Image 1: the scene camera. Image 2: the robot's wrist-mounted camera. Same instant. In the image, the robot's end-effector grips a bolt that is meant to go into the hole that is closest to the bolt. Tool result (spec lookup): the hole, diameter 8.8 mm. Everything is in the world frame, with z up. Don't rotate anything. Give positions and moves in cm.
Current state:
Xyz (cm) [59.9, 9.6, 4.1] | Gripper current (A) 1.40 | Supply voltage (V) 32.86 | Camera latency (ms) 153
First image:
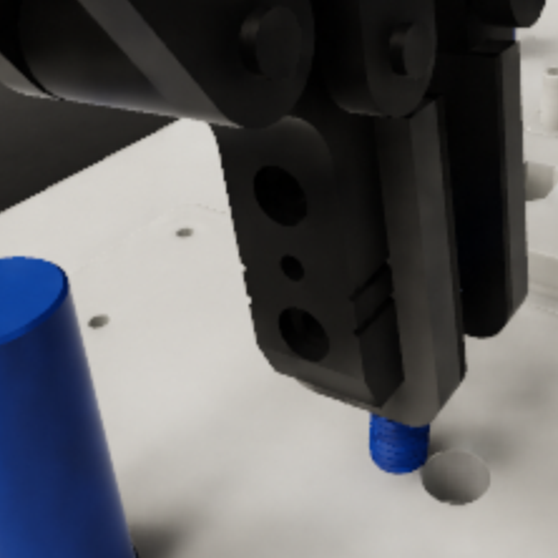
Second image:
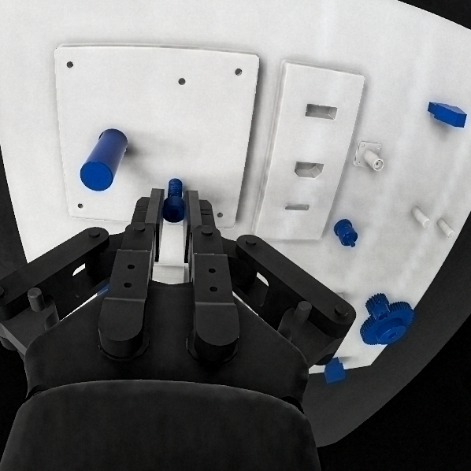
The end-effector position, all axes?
[59.9, 9.6, 4.1]

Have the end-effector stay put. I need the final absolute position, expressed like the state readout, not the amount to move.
[59.9, 9.6, 4.1]

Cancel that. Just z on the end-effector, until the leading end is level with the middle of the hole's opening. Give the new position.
[59.9, 9.6, 4.0]
